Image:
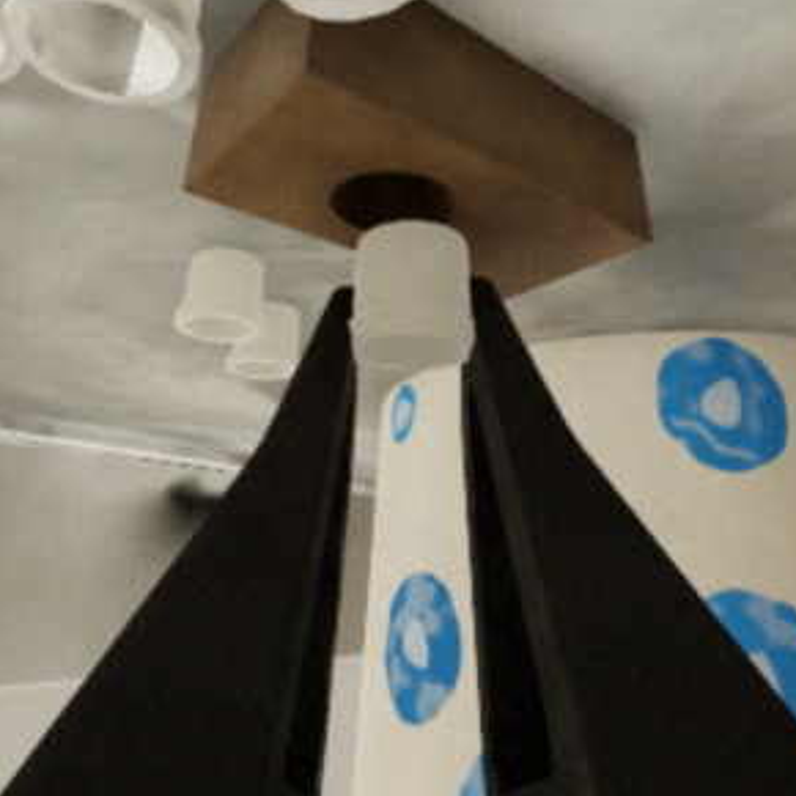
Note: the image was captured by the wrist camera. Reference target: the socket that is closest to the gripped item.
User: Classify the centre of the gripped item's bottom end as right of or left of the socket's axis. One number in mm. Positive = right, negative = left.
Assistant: 3
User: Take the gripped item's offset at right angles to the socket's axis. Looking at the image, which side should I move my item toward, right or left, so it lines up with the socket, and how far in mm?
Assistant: Left, 3 mm
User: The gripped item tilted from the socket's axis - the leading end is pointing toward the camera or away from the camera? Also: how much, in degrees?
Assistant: away, 0.1 degrees
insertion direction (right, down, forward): [0.00, -0.88, 0.47]
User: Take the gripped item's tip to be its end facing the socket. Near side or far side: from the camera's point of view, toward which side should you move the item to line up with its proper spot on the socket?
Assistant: Near side
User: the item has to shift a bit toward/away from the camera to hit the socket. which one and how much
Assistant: toward, 9 mm
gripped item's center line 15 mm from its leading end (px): (412, 338)
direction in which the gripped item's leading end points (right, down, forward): [-0.01, -0.88, 0.47]
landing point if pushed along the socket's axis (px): (412, 234)
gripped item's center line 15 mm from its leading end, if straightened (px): (411, 338)
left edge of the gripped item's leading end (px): (357, 244)
